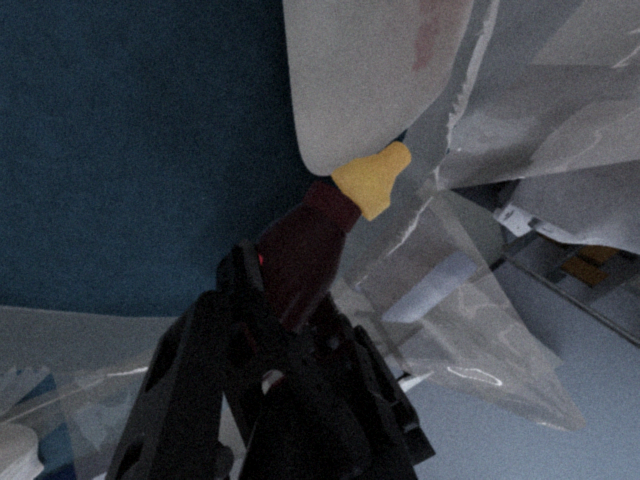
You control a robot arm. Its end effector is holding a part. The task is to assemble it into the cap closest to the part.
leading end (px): (337, 197)
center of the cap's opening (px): (349, 197)
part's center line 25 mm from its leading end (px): (316, 229)
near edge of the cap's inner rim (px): (352, 195)
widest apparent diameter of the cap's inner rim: 57 px
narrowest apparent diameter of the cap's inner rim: 6 px
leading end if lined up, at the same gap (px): (342, 203)
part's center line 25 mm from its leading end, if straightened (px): (309, 222)
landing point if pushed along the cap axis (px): (345, 190)
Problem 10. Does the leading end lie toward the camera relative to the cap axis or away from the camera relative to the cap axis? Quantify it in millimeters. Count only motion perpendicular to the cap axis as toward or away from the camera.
Unclear from this view: somewhere between 29 mm toward and 2 mm toward. I'd look again from closer, or from another side.
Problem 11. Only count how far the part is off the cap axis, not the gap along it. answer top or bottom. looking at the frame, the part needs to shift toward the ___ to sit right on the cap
bottom
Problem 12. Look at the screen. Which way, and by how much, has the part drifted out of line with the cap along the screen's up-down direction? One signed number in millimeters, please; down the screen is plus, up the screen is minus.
-5 mm
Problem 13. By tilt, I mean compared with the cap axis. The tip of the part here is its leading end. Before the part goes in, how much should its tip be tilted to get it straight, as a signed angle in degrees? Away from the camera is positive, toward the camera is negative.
-9°
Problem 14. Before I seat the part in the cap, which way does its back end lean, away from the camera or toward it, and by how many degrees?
Toward the camera, by 9 degrees.
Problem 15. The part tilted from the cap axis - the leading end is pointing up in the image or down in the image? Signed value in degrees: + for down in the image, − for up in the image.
-15
